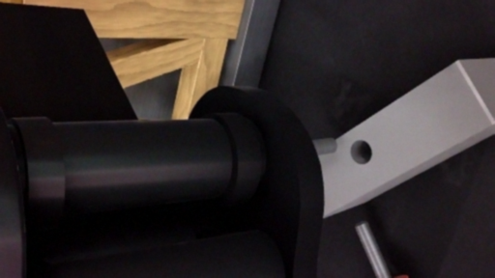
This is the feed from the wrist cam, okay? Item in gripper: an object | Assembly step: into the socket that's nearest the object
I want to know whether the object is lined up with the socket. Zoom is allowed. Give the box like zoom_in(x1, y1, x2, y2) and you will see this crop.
zoom_in(280, 80, 400, 200)
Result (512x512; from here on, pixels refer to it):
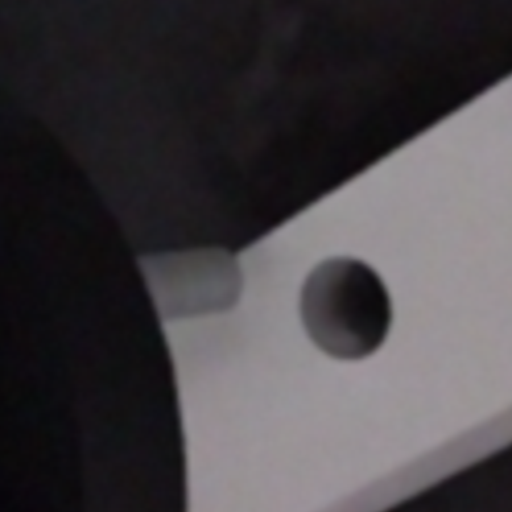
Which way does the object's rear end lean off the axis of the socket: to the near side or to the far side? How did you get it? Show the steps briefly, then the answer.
If it were straight, the object would be seen about 35° from end-on
It's seen about 42° from end-on
Its rear end leans 42 - 35 = 7° to the far side, so its leading end points to the near side
=> Far side
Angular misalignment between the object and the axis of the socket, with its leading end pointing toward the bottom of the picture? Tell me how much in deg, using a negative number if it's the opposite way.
3
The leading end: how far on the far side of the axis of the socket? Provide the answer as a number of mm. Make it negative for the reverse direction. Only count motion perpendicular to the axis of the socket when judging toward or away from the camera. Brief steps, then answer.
Leading end at (226, 278), socket at (344, 308)
Gap along the axis ≈ 2.0 mm
Pushed straight in, it lands at (242, 275)
Its miss has a component of 90.5 px to the far side
Scale that way ≈ 12.68 px/mm
Offset = 90.5 / 12.68 = 7.1 mm
=> 7.1
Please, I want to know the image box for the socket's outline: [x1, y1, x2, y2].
[299, 256, 390, 360]
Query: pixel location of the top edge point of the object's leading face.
(219, 246)
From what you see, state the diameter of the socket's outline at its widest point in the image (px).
106 px
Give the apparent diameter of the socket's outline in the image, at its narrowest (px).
90 px
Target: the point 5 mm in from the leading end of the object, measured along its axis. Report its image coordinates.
(176, 286)
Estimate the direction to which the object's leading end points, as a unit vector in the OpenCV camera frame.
[0.76, -0.09, 0.64]
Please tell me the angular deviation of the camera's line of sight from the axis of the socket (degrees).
32°
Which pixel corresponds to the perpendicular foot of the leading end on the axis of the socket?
(328, 312)
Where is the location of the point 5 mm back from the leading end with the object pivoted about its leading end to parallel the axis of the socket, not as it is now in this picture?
(184, 288)
